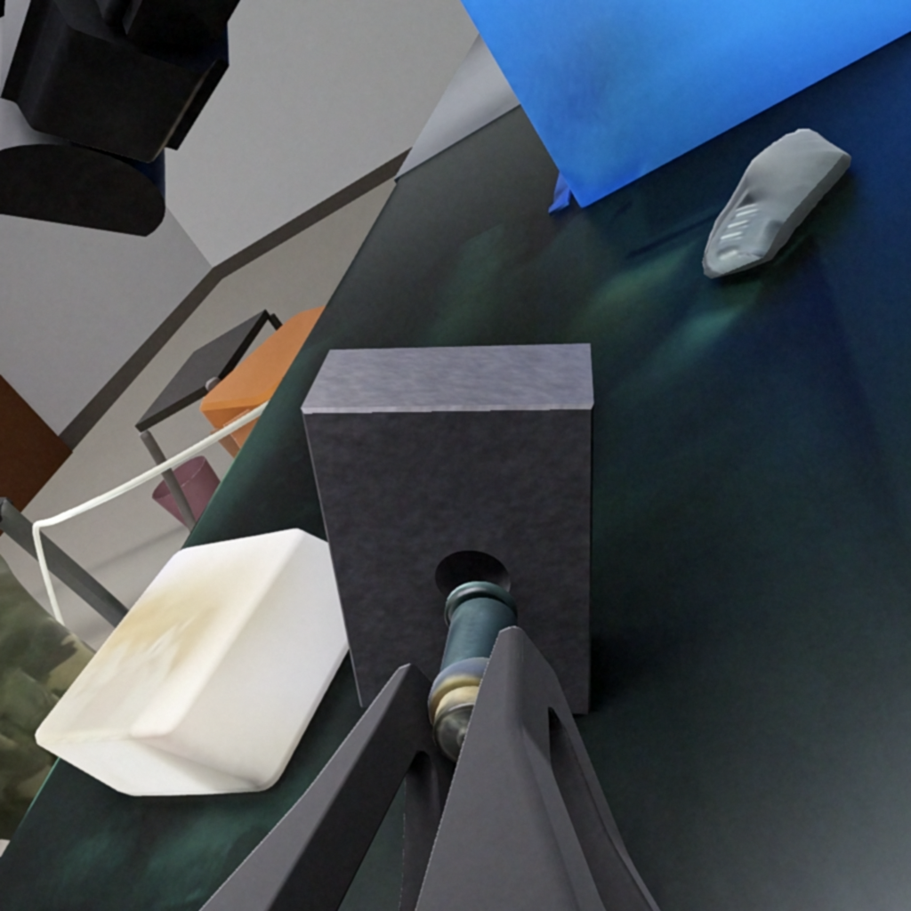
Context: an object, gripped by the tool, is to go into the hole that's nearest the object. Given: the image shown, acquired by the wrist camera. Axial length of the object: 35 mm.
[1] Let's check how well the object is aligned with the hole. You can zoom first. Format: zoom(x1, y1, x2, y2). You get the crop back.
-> zoom(280, 510, 620, 850)
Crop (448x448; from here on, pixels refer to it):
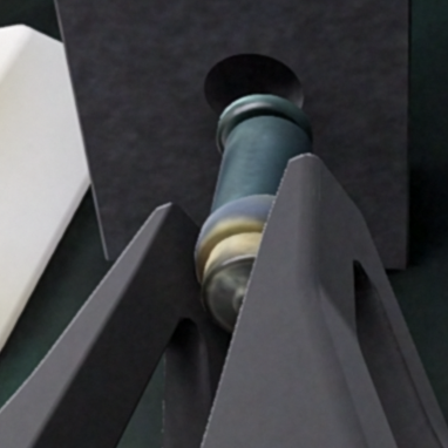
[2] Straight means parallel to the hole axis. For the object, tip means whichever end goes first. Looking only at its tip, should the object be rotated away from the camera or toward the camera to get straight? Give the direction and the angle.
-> Toward the camera, 5°
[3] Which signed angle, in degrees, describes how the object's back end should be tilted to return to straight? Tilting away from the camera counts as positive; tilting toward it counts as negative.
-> +5°
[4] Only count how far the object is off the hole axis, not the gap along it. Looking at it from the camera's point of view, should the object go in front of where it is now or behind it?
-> behind
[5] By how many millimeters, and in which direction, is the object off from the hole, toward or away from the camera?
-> 4.3 mm toward the camera
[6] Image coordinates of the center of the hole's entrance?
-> (253, 92)
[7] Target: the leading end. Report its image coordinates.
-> (265, 131)
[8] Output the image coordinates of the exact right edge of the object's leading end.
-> (313, 137)
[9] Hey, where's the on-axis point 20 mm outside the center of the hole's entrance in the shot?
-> (242, 182)
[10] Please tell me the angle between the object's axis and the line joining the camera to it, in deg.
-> 39°
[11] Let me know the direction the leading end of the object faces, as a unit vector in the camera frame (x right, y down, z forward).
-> [0.10, -0.48, 0.87]
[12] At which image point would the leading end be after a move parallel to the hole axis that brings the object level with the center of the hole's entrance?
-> (272, 74)
